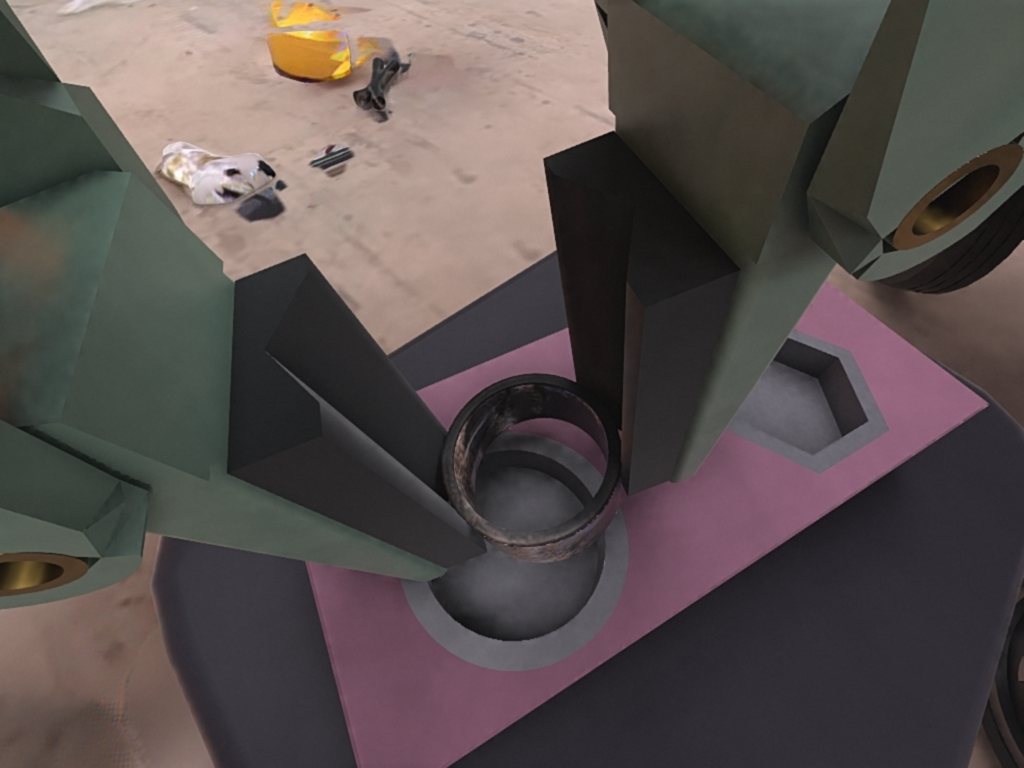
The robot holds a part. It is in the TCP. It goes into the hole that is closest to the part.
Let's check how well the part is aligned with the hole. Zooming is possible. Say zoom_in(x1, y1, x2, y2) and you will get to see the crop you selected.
zoom_in(380, 350, 790, 760)
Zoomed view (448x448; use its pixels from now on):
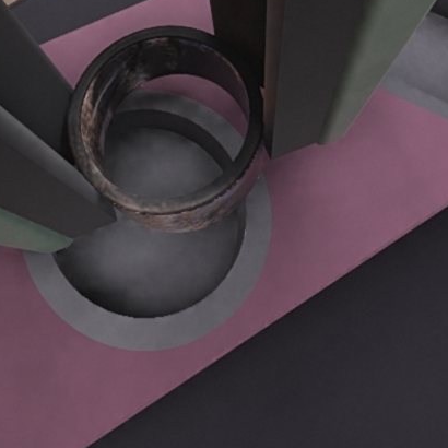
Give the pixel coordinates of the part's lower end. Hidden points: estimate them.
(175, 140)
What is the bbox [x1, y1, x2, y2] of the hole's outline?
[44, 109, 245, 318]
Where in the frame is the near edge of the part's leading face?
(170, 232)
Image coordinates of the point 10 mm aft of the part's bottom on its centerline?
(166, 120)
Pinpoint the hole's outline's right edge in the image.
(246, 211)
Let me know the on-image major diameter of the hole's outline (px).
209 px
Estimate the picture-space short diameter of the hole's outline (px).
202 px
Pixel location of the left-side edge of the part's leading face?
(93, 137)
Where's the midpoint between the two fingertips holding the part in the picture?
(169, 126)
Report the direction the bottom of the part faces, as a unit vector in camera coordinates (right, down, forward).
[0.20, 0.50, 0.85]
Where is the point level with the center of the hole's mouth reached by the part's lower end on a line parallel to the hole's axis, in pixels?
(174, 148)
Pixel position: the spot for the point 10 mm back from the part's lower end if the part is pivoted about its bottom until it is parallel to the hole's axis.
(178, 116)
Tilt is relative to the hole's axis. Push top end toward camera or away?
away
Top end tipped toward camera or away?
toward
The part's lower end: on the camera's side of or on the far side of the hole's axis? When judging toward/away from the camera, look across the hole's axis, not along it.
Far side
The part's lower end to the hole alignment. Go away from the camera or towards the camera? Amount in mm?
Towards, 9.7 mm
